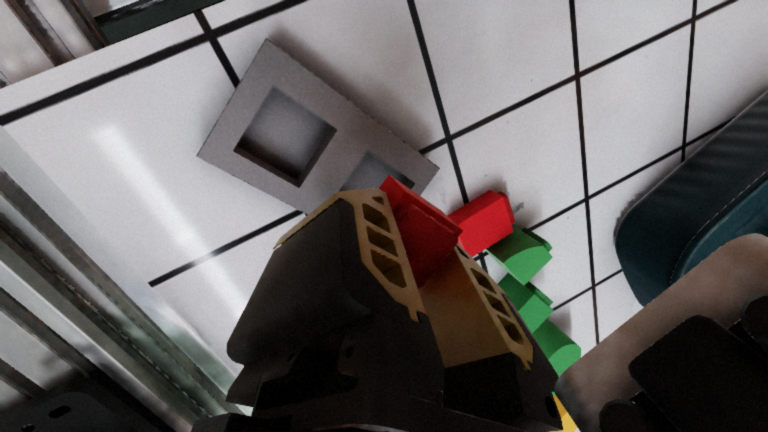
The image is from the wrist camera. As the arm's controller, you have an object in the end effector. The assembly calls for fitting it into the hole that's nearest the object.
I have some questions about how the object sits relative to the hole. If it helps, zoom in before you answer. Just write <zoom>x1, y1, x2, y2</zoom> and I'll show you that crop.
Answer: <zoom>230, 60, 460, 290</zoom>
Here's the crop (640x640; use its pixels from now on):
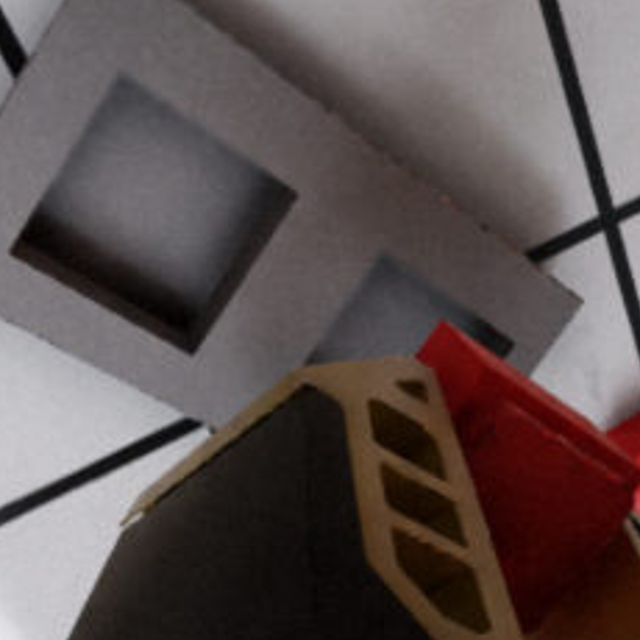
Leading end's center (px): [457, 454]
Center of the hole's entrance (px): [400, 372]
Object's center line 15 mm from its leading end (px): [492, 501]
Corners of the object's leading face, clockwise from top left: [441, 318], [590, 420], [470, 573], [315, 490]
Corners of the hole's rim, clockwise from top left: [380, 249], [516, 343], [417, 481], [276, 403]
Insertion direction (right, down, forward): [-0.31, -0.39, 0.87]
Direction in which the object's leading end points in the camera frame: [-0.30, -0.41, 0.86]
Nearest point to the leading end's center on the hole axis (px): [500, 488]
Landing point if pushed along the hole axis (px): [364, 344]
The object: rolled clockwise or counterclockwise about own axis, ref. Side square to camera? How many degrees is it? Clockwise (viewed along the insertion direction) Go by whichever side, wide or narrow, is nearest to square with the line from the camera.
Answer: 19° counterclockwise
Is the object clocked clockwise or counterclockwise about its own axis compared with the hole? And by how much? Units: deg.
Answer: 1° clockwise
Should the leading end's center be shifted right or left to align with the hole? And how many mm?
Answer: 7.3 mm right
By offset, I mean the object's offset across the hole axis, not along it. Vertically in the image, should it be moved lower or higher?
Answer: Lower
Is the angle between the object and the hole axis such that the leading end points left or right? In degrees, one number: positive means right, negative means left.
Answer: 1
